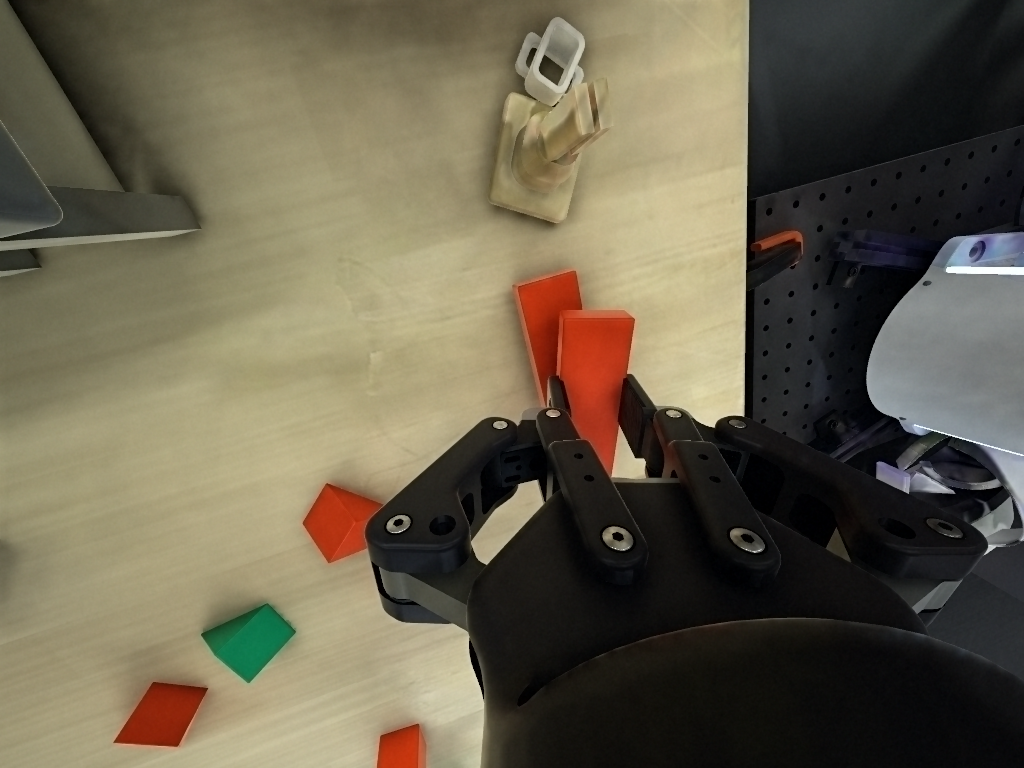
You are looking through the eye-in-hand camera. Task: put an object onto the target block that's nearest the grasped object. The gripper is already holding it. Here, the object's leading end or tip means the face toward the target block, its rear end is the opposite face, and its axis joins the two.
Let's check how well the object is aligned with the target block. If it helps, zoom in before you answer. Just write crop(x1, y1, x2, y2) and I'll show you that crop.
crop(390, 190, 770, 570)
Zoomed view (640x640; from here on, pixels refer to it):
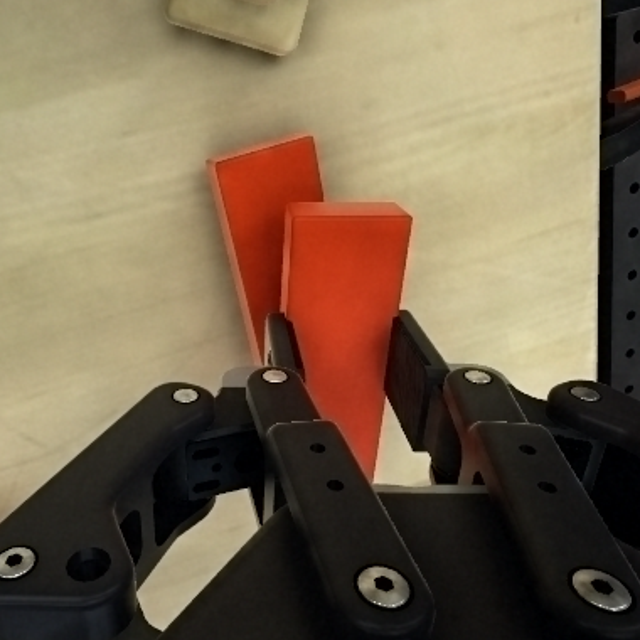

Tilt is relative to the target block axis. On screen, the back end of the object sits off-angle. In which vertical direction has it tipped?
Down

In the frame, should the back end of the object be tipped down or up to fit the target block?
up
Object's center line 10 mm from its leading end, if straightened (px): (341,362)

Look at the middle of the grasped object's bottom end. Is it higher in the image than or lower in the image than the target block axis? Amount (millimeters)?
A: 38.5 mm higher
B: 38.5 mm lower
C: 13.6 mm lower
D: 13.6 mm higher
C

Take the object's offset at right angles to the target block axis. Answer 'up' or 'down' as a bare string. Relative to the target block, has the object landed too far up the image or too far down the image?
down
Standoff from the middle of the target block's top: 12.2 mm
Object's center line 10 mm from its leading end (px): (333,366)
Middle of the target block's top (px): (294,294)

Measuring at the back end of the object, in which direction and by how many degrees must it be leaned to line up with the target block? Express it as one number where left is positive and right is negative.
-12°

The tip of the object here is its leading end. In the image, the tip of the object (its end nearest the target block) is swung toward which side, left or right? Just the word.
right
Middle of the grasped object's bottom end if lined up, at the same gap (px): (309,307)
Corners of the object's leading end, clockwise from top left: (285,201), (397,200), (360,468), (271,468)

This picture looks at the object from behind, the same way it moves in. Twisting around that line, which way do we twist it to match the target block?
Counterclockwise.

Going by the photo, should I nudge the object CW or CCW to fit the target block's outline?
Nudge it 13° CCW.

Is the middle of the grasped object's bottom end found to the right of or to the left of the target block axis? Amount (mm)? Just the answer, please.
6.4 mm right

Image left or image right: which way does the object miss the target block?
Image right
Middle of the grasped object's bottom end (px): (327,349)
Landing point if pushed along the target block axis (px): (312,335)
